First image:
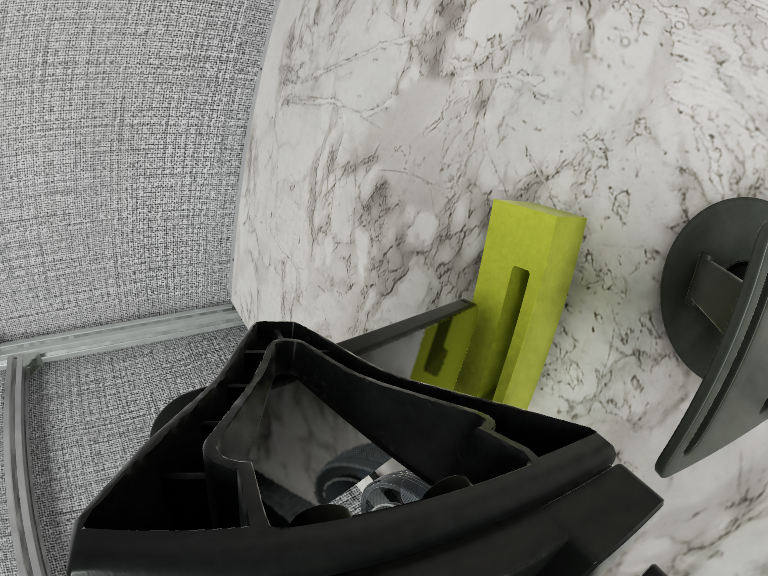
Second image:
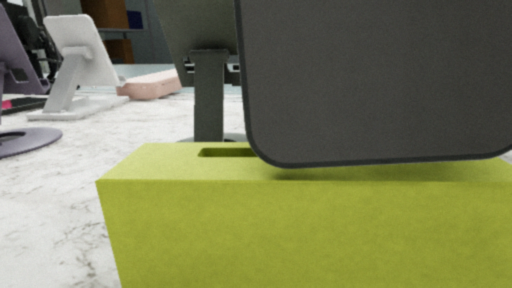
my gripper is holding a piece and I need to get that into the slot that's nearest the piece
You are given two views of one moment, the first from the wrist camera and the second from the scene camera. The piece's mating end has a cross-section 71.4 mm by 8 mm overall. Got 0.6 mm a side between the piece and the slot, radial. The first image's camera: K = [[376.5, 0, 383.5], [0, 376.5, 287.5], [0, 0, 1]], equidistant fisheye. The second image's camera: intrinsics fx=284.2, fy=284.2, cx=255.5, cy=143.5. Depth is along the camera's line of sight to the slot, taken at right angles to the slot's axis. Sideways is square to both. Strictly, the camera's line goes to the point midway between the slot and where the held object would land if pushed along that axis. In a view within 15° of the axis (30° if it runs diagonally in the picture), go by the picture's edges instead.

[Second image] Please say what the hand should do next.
Swing the piece's rear end 5.8 degrees right and 9.0 degrees closer to the camera, pivoting on its leading end. Roll it 2.7 degrees counterclockwise, as seen from its rear end. Shift the piece 22.7 mm left and 14.7 mm farther from the camera. Then push it straight in.
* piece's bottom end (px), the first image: (456, 361)
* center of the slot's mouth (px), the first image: (501, 341)
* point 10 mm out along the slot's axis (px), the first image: (490, 347)
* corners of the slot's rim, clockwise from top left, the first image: (512, 264), (530, 271), (489, 407), (475, 398)
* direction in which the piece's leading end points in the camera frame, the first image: [0.61, -0.14, 0.78]
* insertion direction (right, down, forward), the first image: [0.75, -0.14, 0.65]
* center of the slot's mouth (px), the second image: (301, 152)
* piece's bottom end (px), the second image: (377, 162)
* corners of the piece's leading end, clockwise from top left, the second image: (272, 164), (486, 154), (507, 161), (270, 171)
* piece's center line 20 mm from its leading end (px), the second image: (377, 88)
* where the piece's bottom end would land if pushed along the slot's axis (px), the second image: (375, 177)
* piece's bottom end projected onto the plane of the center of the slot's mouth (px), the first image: (462, 358)
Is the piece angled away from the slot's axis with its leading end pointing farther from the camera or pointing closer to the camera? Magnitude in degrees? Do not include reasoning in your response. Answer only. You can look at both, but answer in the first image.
9.6 degrees farther
